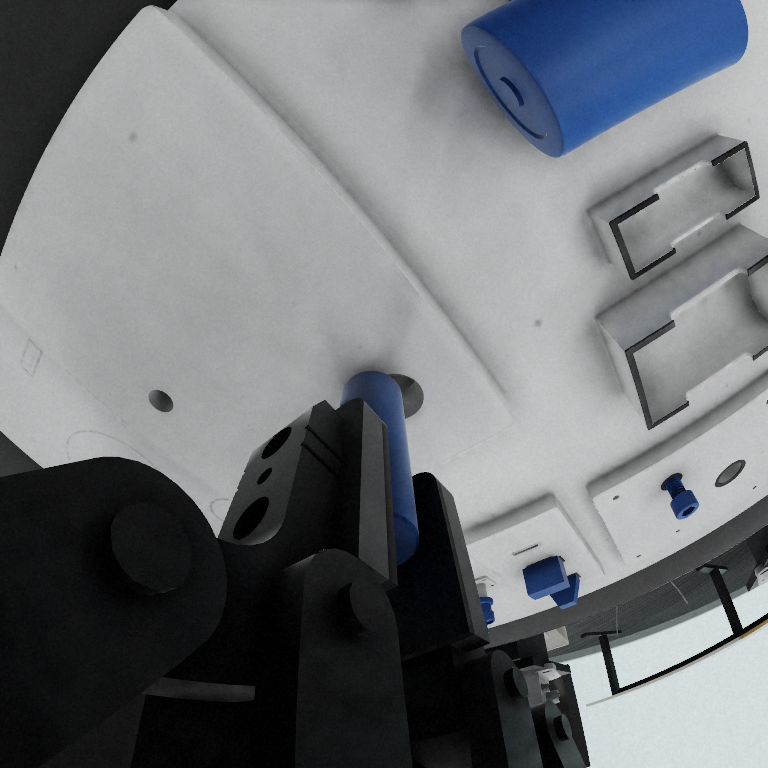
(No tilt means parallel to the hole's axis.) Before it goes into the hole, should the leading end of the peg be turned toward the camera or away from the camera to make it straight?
toward

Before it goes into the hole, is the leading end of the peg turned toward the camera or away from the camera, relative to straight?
away

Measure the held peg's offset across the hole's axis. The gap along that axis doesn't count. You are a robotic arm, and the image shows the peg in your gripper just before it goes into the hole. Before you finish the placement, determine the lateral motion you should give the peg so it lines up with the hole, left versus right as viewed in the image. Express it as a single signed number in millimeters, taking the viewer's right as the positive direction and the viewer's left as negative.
+6 mm

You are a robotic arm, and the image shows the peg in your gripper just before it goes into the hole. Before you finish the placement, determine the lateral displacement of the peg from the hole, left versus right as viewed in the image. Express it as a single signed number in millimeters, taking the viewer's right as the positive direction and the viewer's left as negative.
-6 mm

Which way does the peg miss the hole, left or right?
left

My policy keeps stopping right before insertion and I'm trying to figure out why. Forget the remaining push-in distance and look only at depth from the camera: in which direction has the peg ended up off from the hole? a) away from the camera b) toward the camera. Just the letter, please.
b

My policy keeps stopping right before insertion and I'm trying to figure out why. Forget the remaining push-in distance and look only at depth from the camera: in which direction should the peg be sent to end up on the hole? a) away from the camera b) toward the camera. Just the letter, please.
a

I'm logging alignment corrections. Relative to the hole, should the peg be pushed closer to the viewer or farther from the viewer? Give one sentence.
It should be pushed farther from the viewer.
